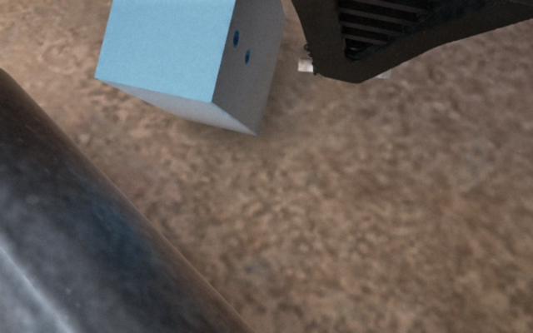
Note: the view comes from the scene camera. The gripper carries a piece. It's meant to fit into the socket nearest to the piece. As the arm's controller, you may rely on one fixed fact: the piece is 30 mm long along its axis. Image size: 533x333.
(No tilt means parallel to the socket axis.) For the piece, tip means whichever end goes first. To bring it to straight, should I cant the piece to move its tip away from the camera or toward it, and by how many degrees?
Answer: Tip away from the camera, 6°
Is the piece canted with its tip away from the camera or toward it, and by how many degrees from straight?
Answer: Tip toward the camera, 6°
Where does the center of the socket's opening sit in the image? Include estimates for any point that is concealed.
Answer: (247, 56)
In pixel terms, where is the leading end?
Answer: (298, 63)
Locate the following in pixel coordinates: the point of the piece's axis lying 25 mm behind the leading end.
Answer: (375, 70)
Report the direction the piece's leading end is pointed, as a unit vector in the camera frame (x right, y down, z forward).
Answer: [-0.99, -0.10, 0.08]
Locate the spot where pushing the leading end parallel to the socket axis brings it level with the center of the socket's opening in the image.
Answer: (249, 54)
